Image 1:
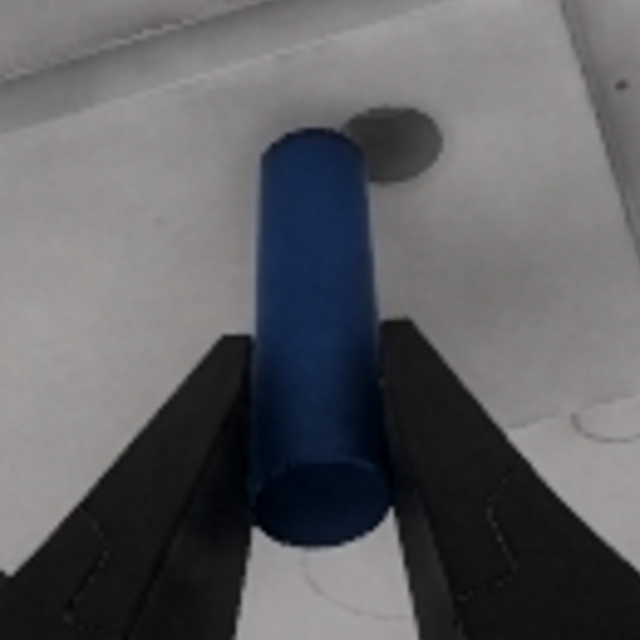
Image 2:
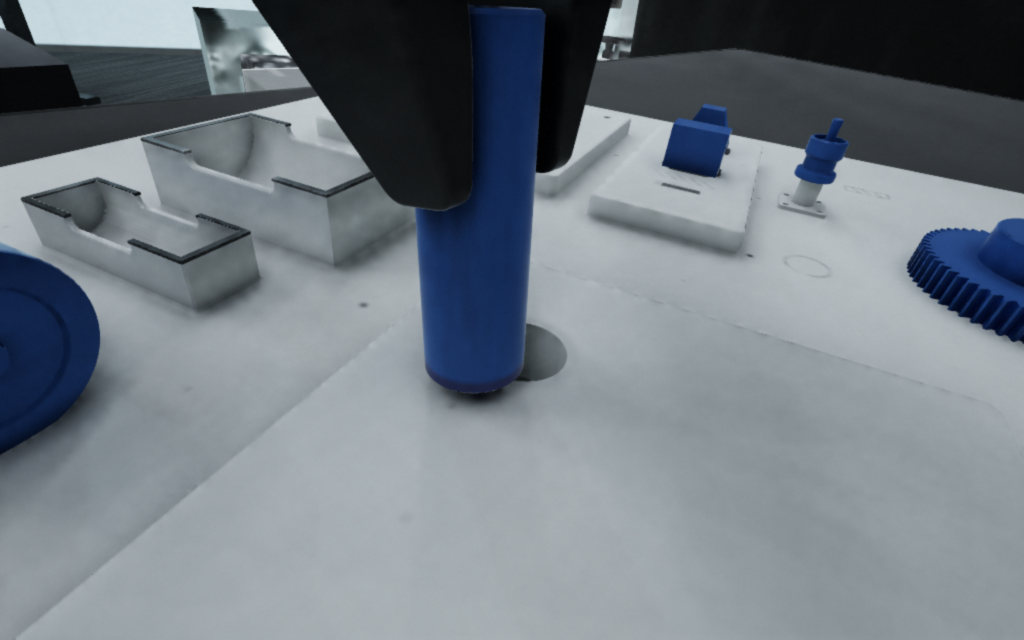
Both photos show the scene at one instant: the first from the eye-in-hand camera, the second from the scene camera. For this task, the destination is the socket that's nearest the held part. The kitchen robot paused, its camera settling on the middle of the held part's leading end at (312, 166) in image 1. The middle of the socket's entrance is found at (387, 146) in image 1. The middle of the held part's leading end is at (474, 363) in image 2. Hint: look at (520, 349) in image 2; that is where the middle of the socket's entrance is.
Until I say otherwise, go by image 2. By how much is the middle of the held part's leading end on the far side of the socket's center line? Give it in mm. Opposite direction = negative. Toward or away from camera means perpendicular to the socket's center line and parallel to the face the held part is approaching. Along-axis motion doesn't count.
-9
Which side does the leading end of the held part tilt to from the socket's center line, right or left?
Right
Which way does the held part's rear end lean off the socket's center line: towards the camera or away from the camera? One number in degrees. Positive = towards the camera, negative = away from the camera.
-3
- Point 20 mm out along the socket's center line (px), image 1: (399, 260)
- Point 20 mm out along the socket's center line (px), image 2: (534, 251)
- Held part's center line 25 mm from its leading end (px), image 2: (475, 218)
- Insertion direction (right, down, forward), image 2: [-0.10, 0.81, 0.57]
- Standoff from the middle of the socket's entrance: 3 mm
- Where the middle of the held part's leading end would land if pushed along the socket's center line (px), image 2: (473, 377)
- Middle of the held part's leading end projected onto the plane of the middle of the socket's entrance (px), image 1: (311, 151)
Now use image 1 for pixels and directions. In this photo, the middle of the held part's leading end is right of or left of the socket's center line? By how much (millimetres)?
12 mm left
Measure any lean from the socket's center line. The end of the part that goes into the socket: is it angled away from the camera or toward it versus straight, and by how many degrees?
Away from the camera, 4°
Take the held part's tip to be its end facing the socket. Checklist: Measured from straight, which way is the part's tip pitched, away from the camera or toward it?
The tip is pitched 4° away from the camera.
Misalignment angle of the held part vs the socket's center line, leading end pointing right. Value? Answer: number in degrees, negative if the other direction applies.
0
